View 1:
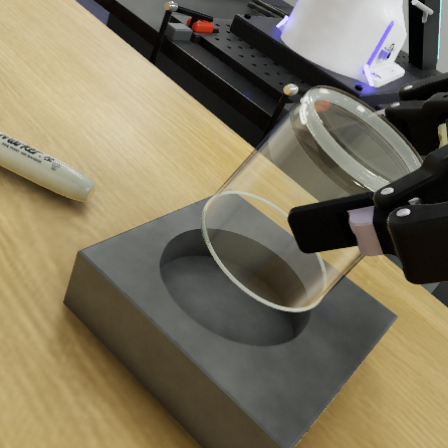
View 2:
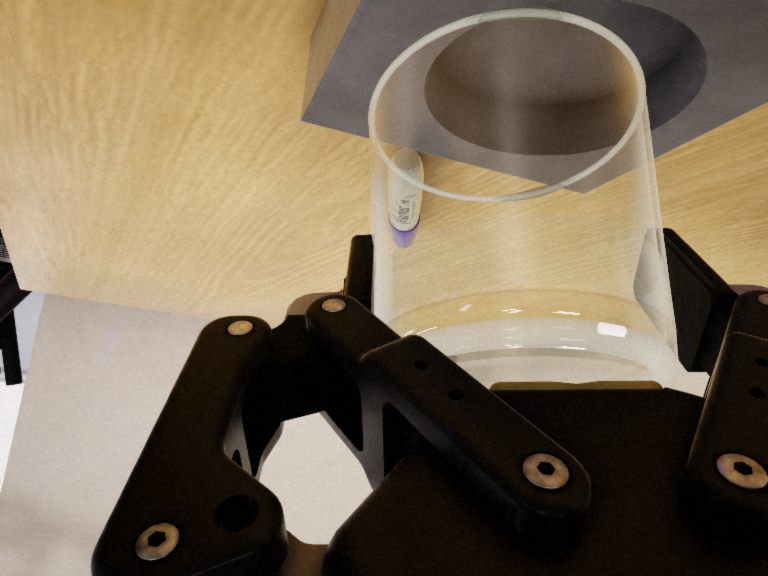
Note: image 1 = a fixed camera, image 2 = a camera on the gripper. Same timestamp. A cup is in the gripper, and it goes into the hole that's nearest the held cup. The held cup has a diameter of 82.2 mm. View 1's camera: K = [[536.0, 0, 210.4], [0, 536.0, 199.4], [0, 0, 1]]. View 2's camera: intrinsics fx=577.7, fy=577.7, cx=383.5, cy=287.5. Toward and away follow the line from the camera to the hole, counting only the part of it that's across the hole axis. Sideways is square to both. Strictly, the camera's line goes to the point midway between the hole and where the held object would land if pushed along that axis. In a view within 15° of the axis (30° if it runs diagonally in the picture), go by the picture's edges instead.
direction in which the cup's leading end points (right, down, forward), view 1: [-0.50, 0.65, 0.57]
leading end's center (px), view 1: [264, 249]
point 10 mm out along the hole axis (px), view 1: [243, 268]
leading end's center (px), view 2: [502, 119]

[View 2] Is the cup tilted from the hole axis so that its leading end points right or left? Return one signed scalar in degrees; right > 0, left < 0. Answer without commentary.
-5

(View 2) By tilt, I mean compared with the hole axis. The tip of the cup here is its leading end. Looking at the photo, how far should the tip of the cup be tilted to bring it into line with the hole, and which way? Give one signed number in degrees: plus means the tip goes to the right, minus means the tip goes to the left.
5°
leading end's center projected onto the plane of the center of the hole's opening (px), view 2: [503, 79]
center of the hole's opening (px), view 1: [236, 281]
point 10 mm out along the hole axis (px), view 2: [557, 122]
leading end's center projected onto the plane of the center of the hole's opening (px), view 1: [254, 267]
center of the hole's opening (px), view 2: [557, 94]
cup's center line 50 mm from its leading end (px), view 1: [320, 189]

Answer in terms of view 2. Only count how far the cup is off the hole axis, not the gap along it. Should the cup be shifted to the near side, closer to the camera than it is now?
No

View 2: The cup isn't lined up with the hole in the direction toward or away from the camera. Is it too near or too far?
Too near

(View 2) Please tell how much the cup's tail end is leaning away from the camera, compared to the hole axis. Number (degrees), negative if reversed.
-11

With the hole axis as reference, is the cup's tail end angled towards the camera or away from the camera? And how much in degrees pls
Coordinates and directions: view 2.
towards, 11 deg
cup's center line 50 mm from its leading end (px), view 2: [511, 262]
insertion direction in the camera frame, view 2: [0.08, -0.97, 0.23]
